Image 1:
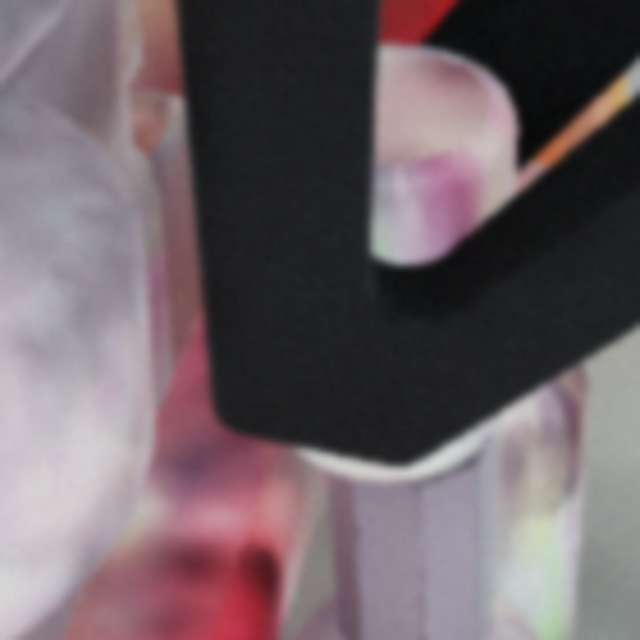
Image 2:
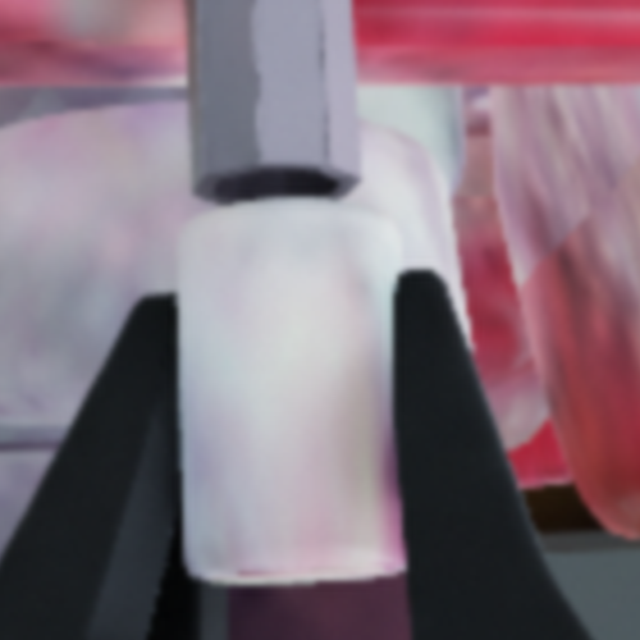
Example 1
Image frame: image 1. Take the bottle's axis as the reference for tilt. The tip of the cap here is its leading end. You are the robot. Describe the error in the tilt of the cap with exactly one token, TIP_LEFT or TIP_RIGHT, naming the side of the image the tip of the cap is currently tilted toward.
TIP_LEFT
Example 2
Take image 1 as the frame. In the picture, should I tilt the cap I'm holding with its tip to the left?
No
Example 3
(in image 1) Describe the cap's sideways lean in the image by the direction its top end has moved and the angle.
Right, 2°
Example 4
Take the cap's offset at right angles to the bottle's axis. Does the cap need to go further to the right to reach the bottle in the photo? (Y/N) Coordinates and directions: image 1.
Y
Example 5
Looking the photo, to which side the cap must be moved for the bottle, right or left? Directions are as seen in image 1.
Right
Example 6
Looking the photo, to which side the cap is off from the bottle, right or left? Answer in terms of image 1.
Left
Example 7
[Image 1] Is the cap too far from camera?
No
